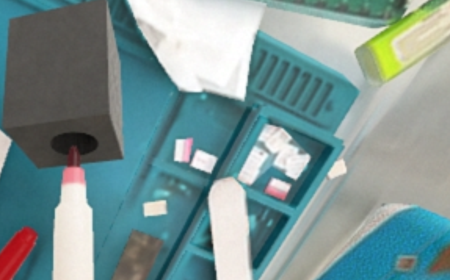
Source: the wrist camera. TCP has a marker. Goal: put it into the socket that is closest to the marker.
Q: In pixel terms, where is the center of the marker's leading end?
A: (73, 146)

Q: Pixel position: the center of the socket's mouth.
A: (74, 144)

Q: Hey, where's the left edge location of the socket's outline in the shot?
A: (50, 144)

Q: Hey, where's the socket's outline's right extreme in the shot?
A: (98, 144)

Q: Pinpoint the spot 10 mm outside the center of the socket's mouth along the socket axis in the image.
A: (74, 172)

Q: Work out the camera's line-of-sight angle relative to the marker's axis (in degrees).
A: 66°

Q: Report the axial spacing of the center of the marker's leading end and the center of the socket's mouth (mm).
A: 0.8 mm

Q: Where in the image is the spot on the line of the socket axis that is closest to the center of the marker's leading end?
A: (74, 146)

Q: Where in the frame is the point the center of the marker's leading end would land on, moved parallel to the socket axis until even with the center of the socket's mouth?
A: (73, 144)

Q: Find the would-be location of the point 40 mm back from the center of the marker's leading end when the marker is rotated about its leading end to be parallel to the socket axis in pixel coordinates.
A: (73, 267)
